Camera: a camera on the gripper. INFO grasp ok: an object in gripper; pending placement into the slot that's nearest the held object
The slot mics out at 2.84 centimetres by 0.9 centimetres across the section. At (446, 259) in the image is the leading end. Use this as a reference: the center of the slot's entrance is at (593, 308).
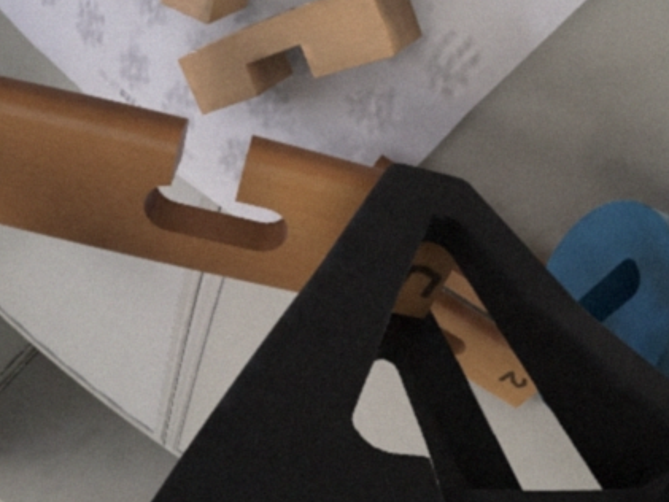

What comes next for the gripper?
Tilt the object's rear end 4 degrees toward the top of the picture, pivoting on its leading end. Roll it 11 degrees clockwise, as seen from its rear end. Shift the object 4.8 mm toward the viewer. Then guide it straight in.
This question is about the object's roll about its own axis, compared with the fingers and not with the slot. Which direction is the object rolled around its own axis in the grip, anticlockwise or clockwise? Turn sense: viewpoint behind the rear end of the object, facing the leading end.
Anticlockwise
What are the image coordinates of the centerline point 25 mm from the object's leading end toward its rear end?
(318, 228)
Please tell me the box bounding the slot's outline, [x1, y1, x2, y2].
[552, 258, 640, 353]
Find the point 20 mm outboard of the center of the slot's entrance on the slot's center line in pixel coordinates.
(514, 282)
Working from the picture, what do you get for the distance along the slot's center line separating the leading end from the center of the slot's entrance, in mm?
32.8
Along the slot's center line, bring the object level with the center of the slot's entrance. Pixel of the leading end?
(580, 303)
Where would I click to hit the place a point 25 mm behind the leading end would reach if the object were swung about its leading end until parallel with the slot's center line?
(321, 219)
